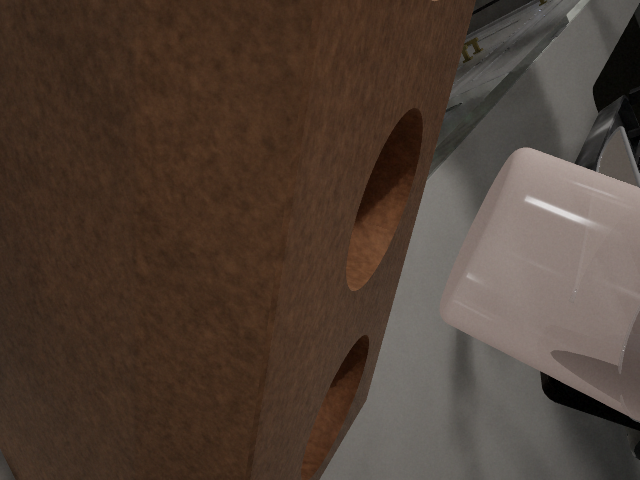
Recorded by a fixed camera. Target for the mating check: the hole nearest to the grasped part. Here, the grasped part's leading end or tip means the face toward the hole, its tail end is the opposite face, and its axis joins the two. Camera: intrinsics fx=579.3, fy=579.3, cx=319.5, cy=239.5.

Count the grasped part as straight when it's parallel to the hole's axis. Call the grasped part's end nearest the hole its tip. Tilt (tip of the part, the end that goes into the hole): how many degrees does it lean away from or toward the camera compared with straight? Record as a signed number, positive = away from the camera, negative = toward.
-8°

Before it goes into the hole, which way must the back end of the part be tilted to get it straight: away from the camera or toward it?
The back end must be tilted 8° toward the camera.

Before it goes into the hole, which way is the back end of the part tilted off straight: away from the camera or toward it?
The back end is tilted 8° away from the camera.

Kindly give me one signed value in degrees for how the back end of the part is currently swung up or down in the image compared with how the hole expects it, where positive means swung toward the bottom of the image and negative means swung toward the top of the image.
+5°
